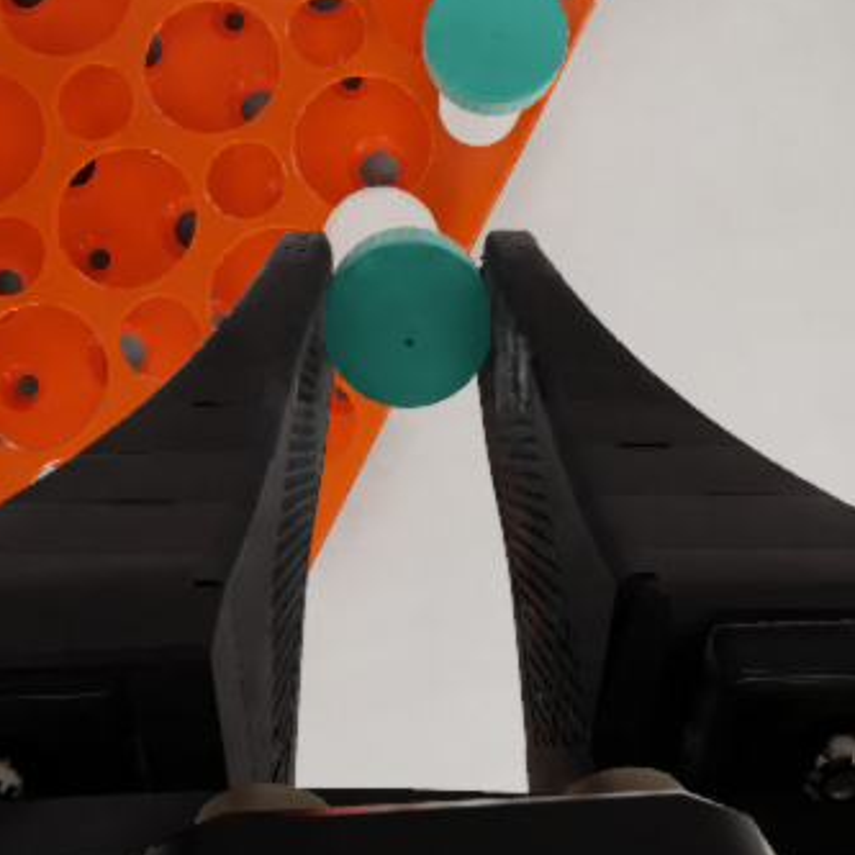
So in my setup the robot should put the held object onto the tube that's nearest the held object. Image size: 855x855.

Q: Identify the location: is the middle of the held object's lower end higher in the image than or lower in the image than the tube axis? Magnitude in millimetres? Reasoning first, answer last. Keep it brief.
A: Leading end at [407, 305], tube at [380, 245]
Gap along the axis ≈ 4.8 mm
Pushed straight on, it lands at [408, 304]
Its miss has a component of 58.9 px down in the image
Scale that way ≈ 7.25 px/mm
Offset = 58.9 / 7.25 = 8.1 mm
=> 8.1 mm lower
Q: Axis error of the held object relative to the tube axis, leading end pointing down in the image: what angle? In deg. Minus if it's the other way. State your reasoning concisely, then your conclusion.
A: Leading end at [407, 305]
10 mm back along its center line: [408, 325]
If it were straight, that would be at [403, 308]
The difference has a component of 16.5 px down in the image
At about 8.31 px/mm, that's 16.5 / 8.31 = 2.0 mm
Its back end leans asin(2.0 / 10) = 12° that way, so its leading end points up in the image
=> -12
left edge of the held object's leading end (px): [325, 307]
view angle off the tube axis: 4 degrees
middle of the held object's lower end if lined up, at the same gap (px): [378, 244]
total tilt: 12 degrees
